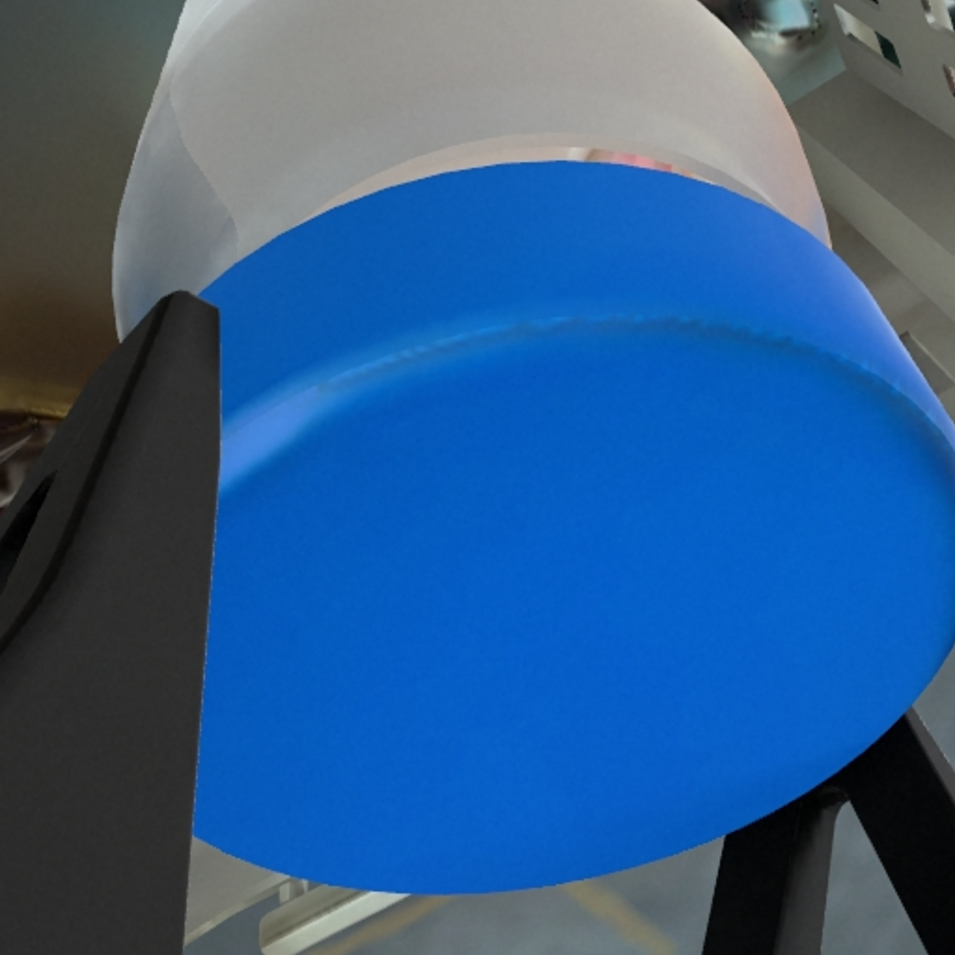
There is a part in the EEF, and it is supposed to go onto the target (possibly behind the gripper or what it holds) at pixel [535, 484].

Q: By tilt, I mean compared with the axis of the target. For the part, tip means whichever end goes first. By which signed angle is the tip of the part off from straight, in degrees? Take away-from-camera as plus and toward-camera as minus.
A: -10°

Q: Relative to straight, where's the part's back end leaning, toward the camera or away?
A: It's leaning away from the camera.

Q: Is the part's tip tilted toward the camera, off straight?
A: Yes.

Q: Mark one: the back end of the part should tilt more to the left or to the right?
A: right

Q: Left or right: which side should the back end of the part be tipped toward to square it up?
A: Right

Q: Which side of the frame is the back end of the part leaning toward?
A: Left

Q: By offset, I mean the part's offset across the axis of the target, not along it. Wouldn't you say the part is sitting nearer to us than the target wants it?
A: Yes

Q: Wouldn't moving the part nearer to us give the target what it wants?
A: No

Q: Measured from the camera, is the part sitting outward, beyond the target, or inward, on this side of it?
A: Inward

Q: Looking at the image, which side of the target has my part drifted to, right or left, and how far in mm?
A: Left, 2.9 mm
